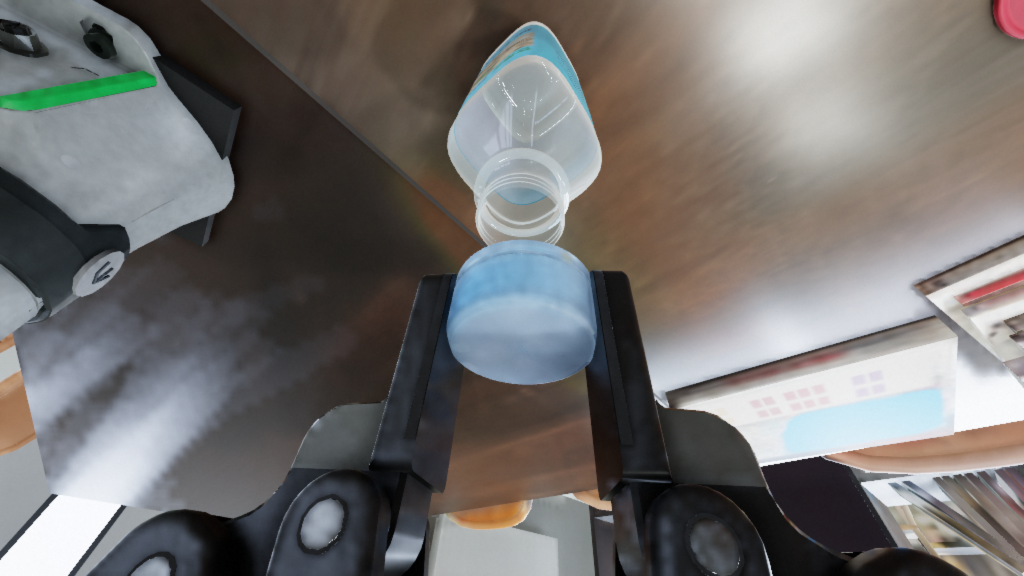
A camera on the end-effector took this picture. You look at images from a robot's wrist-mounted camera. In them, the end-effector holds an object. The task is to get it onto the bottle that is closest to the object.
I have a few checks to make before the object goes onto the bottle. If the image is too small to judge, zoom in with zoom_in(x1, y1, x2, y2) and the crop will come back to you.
zoom_in(400, 70, 700, 370)
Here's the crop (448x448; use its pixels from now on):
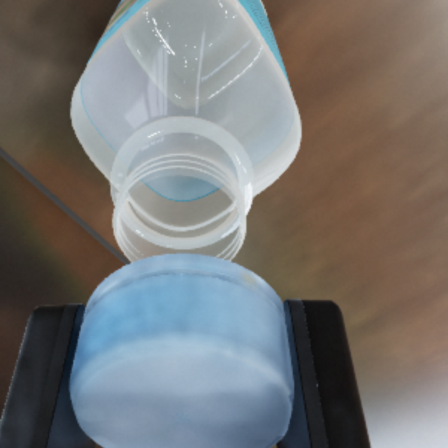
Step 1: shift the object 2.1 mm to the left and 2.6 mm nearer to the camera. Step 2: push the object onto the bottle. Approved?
Not yet. That move goes the wrong way. Move the object 2.1 mm to the left and 2.6 mm further from the camera. Then push it straight on.
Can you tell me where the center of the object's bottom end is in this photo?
[185, 331]
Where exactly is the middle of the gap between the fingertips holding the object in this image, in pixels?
[184, 337]
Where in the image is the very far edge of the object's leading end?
[180, 391]
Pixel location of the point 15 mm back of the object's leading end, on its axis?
[180, 414]
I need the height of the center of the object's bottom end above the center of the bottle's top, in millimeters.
30.3 mm
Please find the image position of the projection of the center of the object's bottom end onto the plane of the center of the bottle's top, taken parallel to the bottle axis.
[190, 220]
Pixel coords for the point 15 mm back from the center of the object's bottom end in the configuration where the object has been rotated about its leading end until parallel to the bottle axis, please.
[181, 413]
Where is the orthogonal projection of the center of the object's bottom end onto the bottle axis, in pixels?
[170, 342]
